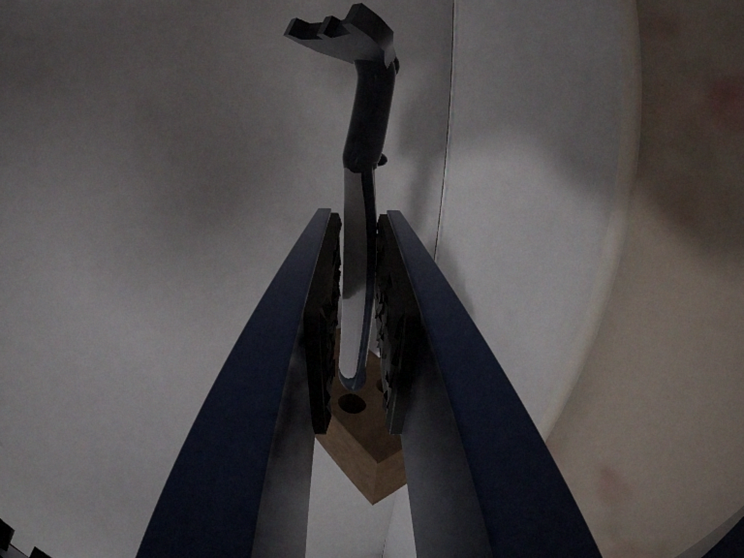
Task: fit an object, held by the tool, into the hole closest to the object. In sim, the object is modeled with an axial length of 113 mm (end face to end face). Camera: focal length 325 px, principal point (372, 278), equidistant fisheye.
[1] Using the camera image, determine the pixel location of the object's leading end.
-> (352, 383)

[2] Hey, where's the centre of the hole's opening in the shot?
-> (351, 403)

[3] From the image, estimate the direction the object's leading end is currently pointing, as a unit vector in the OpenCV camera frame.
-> [-0.06, 0.79, 0.60]

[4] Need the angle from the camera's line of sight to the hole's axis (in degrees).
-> 45°

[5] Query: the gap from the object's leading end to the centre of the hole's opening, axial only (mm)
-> 10.7 mm

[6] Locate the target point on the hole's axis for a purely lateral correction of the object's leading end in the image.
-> (352, 383)

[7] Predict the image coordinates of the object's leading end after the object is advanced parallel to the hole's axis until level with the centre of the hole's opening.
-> (351, 403)

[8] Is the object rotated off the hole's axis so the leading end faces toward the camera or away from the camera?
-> Away

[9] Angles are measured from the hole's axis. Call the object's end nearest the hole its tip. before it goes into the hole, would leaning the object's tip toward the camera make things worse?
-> no

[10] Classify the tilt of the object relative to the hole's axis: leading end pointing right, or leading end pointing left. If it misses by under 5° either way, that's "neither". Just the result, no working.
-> neither
